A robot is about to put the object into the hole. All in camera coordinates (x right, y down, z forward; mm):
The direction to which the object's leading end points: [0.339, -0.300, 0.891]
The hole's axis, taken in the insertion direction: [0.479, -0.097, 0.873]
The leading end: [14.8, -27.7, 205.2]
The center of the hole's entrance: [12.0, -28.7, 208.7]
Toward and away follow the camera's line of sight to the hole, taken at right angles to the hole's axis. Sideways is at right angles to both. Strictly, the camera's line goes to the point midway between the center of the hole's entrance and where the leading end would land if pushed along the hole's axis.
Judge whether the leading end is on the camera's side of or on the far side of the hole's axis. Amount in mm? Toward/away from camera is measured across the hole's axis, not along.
Camera's side, 4.2 mm

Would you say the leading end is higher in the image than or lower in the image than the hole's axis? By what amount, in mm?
Lower, 0.3 mm

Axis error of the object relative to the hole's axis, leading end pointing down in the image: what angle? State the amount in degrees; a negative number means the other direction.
-11

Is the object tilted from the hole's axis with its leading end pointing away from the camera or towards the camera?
Away
